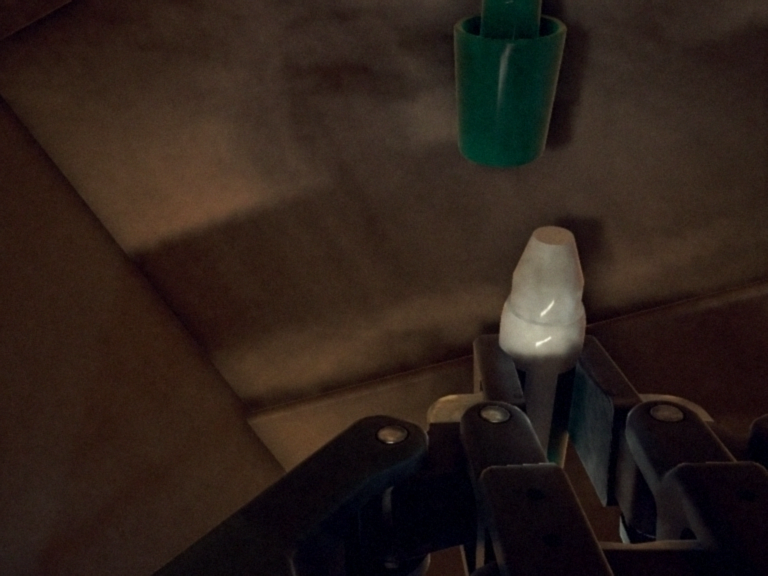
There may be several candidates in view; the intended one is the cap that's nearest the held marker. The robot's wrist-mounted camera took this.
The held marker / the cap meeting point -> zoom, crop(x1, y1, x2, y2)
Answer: crop(338, 20, 768, 450)
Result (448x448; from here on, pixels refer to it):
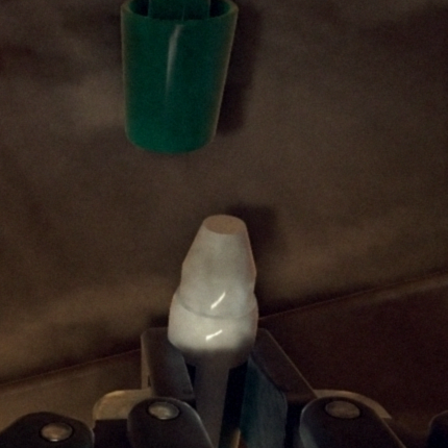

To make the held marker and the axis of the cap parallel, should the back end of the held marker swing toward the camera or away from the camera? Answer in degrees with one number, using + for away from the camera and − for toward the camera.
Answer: 3

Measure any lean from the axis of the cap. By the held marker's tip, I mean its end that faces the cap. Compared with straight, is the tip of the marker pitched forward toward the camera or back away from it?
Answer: The tip is pitched back away from the camera.

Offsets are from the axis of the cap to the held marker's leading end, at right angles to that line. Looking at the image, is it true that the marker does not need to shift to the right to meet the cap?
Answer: Yes
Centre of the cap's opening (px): x=169, y=134
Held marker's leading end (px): x=224, y=224
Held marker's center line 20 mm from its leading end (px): x=213, y=310
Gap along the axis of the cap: 16.9 mm
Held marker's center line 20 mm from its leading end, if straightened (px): x=213, y=307
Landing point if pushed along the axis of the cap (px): x=234, y=142
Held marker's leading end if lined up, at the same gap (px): x=163, y=214
